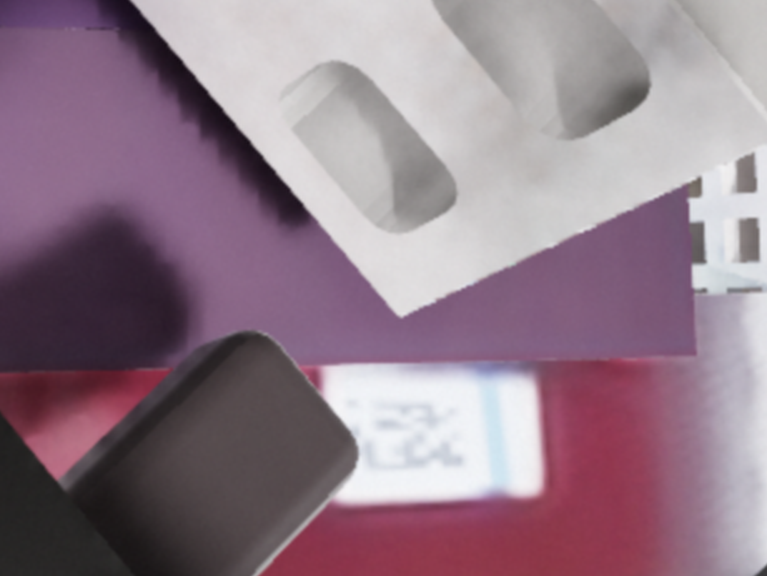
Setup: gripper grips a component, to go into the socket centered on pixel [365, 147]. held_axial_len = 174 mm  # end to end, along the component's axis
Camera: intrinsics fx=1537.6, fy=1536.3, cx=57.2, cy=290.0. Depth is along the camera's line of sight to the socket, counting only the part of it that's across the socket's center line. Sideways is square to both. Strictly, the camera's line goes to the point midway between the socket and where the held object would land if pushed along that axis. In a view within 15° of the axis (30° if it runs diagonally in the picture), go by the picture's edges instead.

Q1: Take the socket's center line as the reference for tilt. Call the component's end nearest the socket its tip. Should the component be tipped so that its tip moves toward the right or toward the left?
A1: Its tip should move toward the left.
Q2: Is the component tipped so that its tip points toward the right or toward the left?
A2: Its tip points toward the right.
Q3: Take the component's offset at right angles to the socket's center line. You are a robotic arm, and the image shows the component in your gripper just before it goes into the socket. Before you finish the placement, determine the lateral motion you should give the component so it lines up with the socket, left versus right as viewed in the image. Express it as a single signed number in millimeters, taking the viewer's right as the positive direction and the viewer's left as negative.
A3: -15 mm
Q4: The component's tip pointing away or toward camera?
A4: toward
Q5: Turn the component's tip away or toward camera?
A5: away
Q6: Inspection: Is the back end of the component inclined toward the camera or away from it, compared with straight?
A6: The back end is inclined 2° away from the camera.
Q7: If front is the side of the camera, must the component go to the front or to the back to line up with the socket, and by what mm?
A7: To the front, 17 mm.
